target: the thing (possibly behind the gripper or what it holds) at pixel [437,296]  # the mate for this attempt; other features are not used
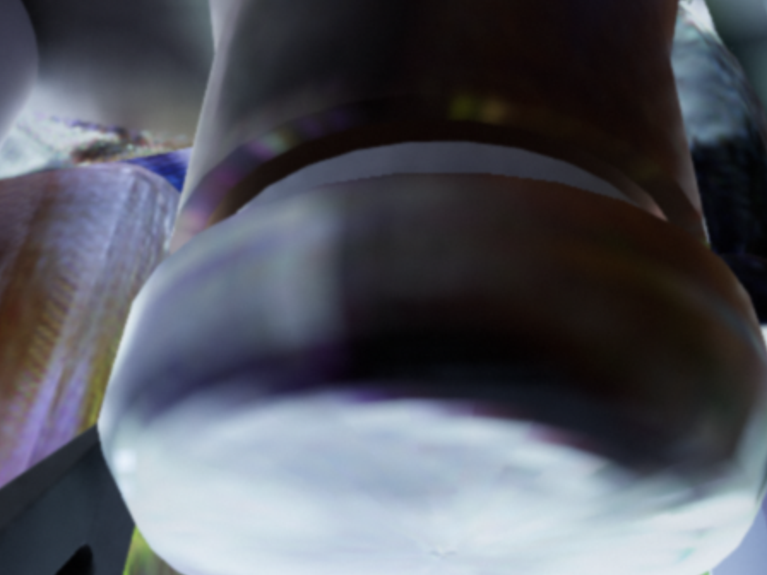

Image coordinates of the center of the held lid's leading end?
(438, 304)

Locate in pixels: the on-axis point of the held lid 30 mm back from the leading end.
(442, 518)

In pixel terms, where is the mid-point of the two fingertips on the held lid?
(440, 448)

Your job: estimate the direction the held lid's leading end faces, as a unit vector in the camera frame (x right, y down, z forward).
[0.00, -0.68, 0.73]

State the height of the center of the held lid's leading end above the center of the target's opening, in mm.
4.0 mm

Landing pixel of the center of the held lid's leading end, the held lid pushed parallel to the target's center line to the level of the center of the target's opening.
(439, 281)

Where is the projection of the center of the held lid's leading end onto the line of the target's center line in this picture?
(437, 318)

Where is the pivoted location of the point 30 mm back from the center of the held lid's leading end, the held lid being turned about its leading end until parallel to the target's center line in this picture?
(436, 516)

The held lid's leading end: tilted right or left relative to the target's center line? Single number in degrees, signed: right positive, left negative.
-1

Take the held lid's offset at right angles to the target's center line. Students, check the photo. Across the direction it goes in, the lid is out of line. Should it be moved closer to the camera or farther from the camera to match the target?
Farther

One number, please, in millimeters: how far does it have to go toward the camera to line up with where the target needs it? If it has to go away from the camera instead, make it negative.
-3.6 mm

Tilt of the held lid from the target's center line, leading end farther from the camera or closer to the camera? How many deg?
Closer, 1°

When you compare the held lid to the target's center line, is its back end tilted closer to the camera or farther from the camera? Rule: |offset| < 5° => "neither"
neither
